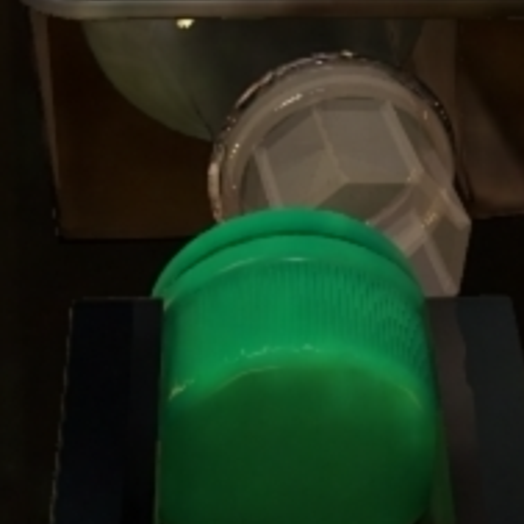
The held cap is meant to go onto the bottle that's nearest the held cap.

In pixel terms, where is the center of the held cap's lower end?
(286, 317)

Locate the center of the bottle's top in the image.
(369, 259)

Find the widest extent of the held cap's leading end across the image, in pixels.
278 px

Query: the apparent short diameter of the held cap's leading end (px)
212 px

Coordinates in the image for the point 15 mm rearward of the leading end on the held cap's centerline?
(295, 442)

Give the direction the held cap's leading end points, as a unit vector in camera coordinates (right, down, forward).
[-0.12, -0.45, 0.88]

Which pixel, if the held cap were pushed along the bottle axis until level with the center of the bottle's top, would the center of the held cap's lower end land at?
(269, 261)

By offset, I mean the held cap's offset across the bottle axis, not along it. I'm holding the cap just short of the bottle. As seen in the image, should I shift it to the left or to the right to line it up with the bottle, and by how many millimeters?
To the right, 9 mm

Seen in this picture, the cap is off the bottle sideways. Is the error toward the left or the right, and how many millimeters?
Toward the left, 9 mm

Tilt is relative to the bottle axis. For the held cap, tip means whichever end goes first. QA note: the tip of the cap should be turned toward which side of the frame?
Left

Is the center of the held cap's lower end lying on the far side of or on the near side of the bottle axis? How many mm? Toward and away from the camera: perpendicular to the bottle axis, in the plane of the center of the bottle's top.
near side, 4 mm

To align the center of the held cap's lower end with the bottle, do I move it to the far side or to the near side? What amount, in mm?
far side, 4 mm

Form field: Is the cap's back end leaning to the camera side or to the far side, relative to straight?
The back end leans 3° to the far side.

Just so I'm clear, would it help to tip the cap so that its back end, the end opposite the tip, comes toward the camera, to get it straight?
Yes
